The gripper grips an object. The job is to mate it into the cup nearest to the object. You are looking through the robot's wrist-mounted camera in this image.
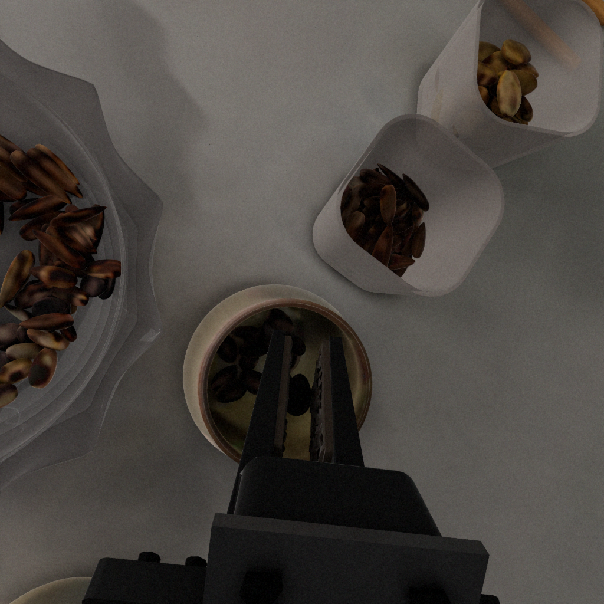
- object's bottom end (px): (297,394)
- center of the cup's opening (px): (289,387)
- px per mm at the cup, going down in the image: 2.7
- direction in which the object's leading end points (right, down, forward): [-0.12, 0.09, 0.99]
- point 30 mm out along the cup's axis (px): (306,403)
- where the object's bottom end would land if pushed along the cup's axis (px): (294,391)
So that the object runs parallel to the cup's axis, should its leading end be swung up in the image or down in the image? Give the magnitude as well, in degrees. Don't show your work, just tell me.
up, 4 deg
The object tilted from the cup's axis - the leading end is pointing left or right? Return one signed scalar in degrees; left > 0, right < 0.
-5
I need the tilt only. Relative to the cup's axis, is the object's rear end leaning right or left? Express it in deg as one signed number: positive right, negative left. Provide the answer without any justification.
-5
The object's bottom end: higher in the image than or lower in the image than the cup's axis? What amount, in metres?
lower, 0.0016 m
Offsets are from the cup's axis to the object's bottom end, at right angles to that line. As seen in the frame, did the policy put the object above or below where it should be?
Below
